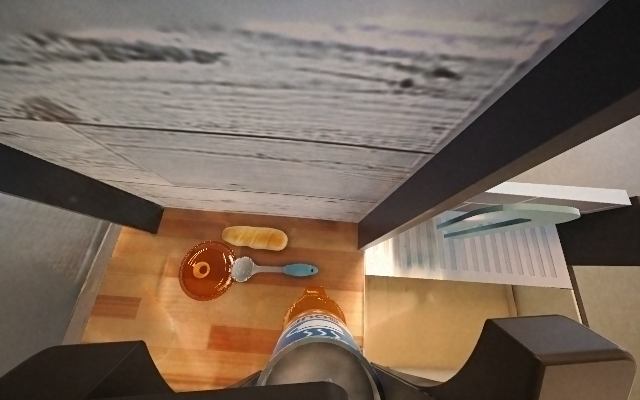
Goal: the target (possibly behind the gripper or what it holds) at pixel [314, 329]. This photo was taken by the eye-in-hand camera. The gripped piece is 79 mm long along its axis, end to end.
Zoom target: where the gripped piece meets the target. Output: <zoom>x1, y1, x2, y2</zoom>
<zoom>170, 180, 390, 400</zoom>
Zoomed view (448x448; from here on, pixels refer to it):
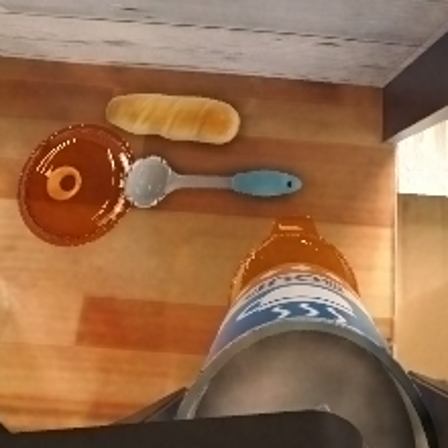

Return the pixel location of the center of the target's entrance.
(294, 303)

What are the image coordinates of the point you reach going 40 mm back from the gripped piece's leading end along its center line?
(299, 399)

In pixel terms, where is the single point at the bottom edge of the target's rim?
(293, 379)

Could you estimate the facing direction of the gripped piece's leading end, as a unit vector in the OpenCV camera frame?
[-0.04, 0.31, 0.95]

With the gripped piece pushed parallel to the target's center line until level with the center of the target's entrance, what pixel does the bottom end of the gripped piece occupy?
(293, 285)

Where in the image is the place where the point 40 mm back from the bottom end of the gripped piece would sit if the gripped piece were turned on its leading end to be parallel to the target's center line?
(299, 401)

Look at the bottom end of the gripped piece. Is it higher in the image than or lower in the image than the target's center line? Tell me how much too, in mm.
higher, 11 mm

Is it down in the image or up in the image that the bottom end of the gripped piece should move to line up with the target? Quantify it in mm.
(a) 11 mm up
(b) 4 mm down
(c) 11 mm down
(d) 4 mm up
c
